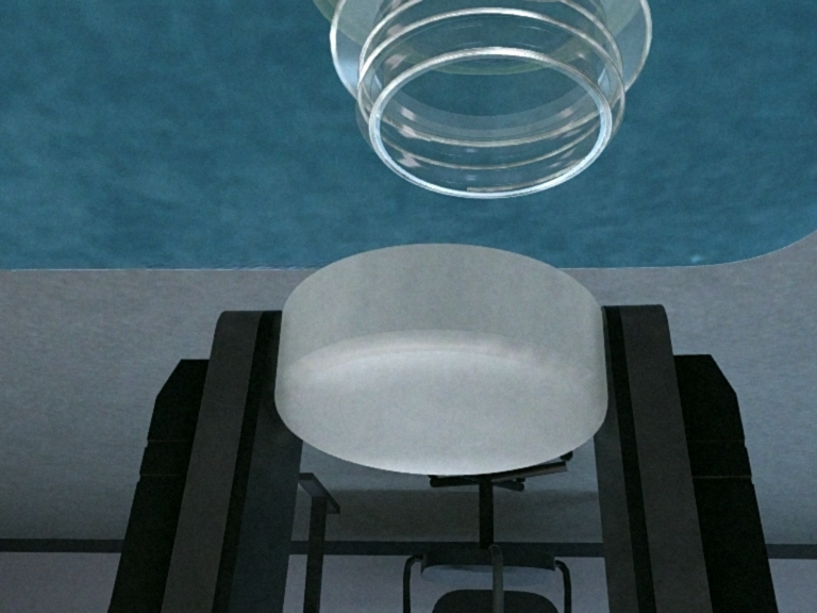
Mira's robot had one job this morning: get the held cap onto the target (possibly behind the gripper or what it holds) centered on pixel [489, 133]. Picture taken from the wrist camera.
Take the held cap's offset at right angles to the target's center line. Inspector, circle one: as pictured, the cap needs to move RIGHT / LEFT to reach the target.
Right
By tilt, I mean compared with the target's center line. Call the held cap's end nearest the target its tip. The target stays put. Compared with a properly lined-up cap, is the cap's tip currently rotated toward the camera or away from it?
The tip is rotated 4.8° away from the camera.
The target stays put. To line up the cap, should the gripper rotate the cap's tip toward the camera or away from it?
Rotate the tip 4.8° toward the camera.
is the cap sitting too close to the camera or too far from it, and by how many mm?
too far from the camera, 2.8 mm
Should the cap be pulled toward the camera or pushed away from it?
pulled
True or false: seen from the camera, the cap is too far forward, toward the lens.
False
